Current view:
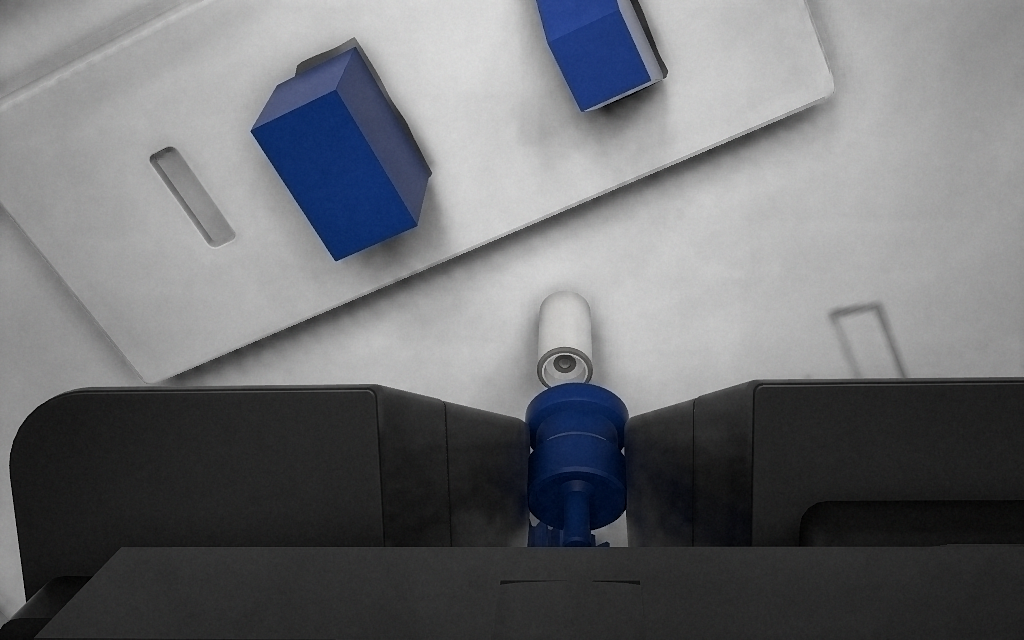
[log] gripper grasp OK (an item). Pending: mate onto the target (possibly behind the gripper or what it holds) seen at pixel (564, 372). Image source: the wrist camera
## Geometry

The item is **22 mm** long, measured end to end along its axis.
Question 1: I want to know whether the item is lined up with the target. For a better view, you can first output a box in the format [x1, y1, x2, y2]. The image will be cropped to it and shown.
[450, 300, 790, 640]
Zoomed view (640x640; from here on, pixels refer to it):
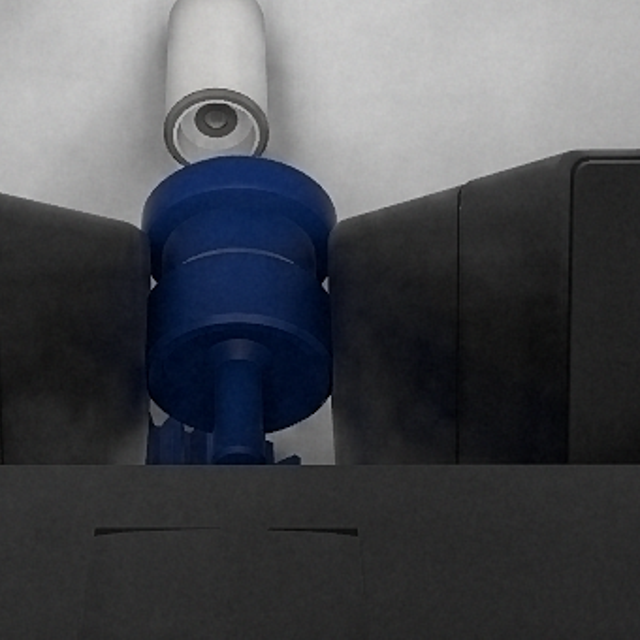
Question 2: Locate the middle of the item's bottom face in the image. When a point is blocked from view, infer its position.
(239, 219)
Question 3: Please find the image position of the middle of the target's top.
(216, 135)
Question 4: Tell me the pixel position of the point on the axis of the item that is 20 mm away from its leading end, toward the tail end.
(238, 438)
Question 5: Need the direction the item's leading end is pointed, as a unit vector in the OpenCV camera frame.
[0.04, -0.67, 0.74]
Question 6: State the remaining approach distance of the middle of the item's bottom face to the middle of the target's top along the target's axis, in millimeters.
13.2 mm
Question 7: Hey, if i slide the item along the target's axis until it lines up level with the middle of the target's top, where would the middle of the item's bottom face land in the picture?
(237, 119)
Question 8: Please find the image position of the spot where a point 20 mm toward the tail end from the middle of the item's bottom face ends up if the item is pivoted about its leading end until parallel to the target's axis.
(241, 401)
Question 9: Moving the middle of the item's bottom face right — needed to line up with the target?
No
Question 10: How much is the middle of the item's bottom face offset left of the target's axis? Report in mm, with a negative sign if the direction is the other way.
-1.7
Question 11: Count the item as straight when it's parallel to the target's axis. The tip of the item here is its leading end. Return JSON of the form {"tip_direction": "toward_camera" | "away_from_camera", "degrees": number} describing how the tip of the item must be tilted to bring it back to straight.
{"tip_direction": "away_from_camera", "degrees": 10.2}
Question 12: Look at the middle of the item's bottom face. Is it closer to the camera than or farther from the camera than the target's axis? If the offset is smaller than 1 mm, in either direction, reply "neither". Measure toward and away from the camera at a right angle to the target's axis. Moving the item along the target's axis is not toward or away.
Closer
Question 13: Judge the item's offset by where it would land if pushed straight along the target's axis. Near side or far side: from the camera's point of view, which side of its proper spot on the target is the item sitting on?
Near side
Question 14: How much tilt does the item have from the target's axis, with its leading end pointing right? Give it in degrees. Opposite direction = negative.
0.6
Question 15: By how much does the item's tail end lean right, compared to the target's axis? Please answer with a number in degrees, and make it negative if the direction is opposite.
-0.6
